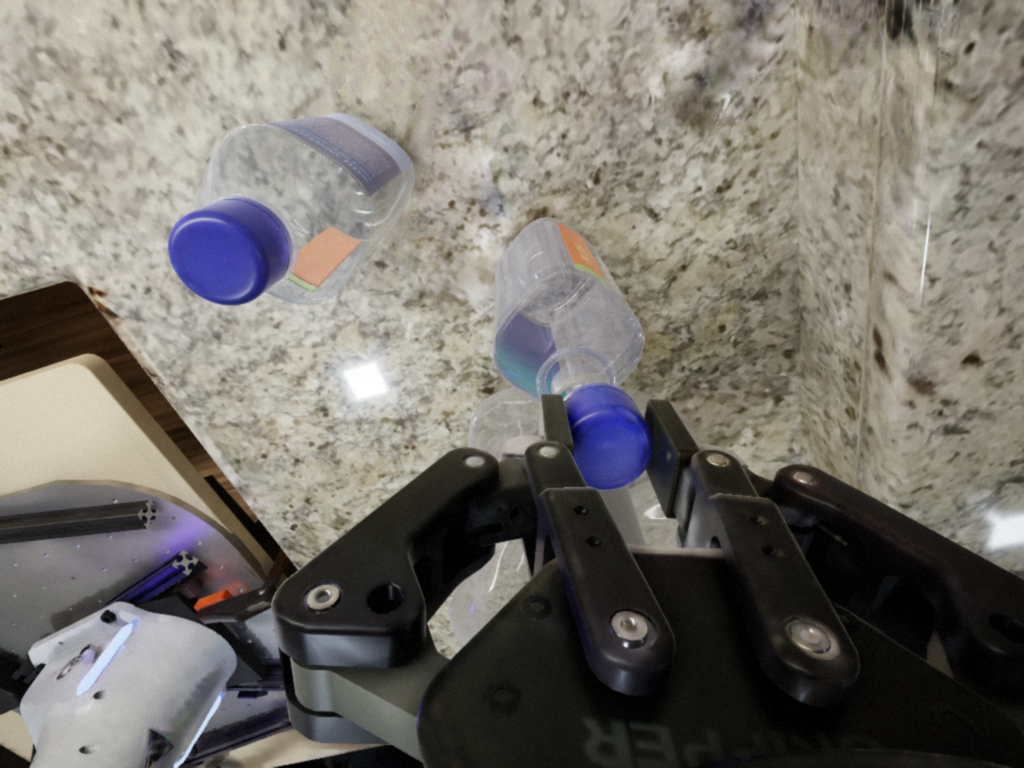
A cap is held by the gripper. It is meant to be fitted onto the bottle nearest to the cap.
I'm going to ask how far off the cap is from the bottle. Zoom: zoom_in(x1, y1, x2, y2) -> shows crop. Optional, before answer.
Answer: zoom_in(510, 330, 680, 500)
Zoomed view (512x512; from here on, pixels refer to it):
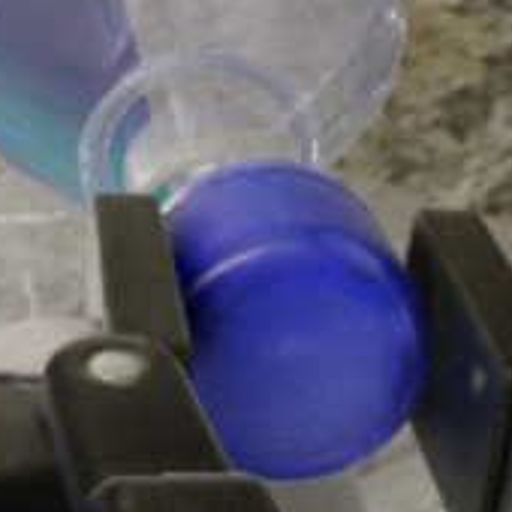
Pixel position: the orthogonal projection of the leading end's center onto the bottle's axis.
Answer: (234, 289)
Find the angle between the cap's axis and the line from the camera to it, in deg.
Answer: 24
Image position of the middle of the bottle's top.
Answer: (220, 235)
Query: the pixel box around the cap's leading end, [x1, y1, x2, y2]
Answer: [130, 158, 389, 399]
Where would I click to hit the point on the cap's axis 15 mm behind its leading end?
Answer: (280, 334)
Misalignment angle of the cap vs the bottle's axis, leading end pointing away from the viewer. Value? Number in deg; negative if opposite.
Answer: 12
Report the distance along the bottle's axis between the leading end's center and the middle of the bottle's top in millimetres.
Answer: 11.7 mm
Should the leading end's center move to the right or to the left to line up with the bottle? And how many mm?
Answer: 3.1 mm left
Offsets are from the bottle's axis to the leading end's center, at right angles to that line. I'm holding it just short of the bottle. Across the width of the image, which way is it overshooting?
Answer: To the right.
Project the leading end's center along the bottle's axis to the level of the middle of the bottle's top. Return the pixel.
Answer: (244, 228)
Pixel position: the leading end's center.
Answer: (259, 282)
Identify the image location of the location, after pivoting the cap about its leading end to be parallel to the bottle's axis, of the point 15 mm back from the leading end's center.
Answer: (281, 360)
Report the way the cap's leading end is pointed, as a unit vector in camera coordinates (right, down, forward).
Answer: [0.01, -0.30, 0.95]
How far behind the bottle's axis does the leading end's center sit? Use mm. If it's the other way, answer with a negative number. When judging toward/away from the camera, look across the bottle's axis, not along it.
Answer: -0.1
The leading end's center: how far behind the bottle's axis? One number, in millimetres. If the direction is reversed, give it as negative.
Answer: -0.1
